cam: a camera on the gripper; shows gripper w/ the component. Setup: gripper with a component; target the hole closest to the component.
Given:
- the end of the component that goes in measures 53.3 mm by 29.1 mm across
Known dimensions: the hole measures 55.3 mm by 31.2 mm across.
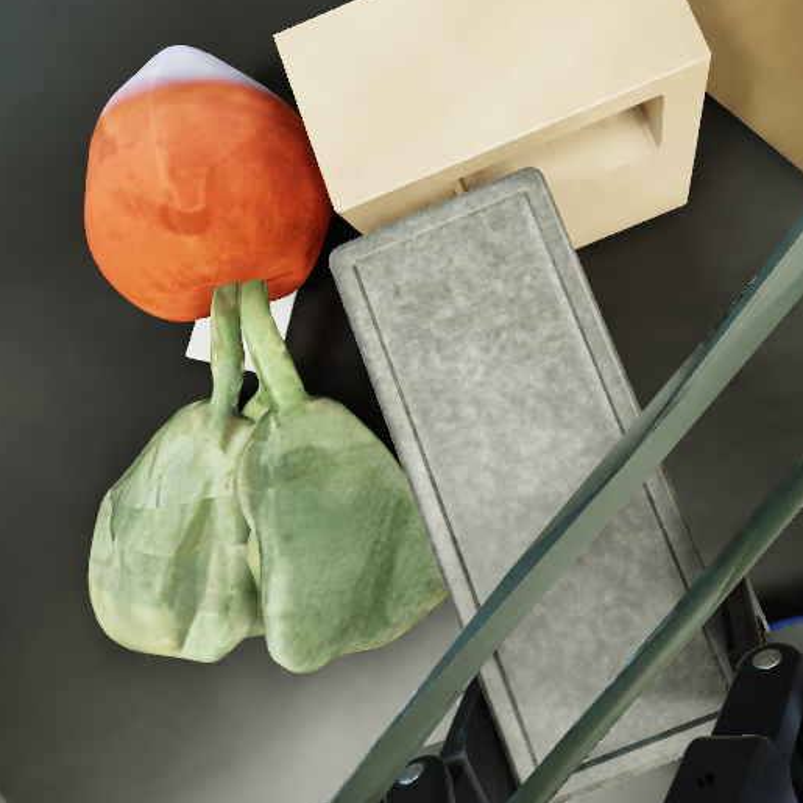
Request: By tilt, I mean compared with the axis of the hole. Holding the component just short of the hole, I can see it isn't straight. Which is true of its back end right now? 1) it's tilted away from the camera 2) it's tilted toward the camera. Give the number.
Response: 1

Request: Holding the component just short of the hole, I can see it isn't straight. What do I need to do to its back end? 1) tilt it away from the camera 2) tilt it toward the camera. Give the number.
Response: 2

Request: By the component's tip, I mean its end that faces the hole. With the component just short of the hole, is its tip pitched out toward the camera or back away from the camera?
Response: Out toward the camera

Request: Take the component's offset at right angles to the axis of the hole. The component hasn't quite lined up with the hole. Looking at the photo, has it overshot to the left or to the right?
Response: It has overshot to the left.

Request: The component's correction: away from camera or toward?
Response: Away from the camera.

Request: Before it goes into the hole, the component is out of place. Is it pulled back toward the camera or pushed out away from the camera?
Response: Pulled back
